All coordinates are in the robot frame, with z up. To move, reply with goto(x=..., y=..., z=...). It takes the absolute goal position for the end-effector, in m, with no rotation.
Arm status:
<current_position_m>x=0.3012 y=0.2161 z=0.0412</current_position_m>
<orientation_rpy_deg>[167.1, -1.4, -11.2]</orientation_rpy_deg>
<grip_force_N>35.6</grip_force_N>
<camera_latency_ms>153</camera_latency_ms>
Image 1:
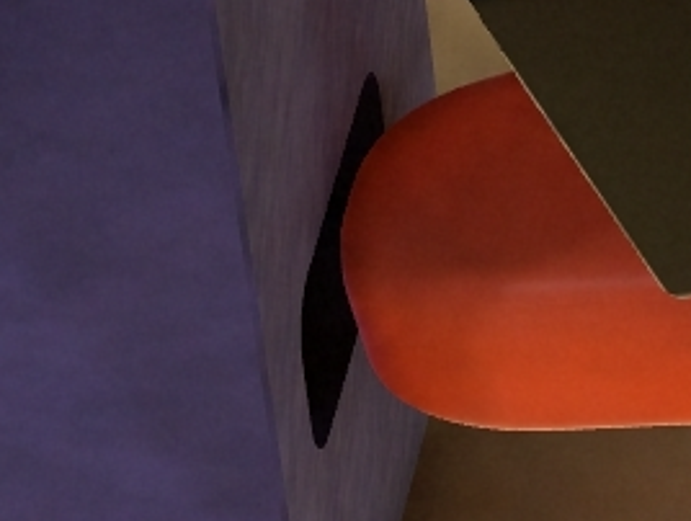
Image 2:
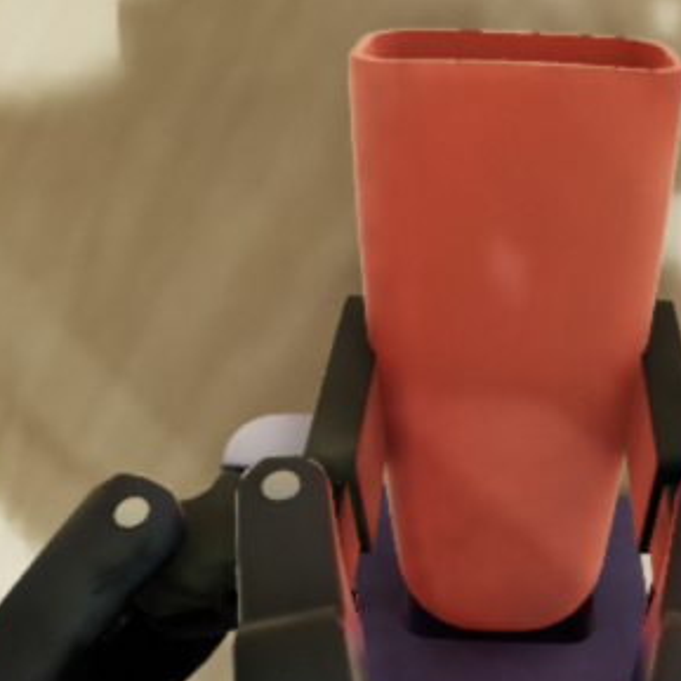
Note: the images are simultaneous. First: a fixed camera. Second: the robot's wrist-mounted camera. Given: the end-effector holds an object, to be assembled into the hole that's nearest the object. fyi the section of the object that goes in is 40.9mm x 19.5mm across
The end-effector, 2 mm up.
goto(x=0.3012, y=0.2161, z=0.0432)
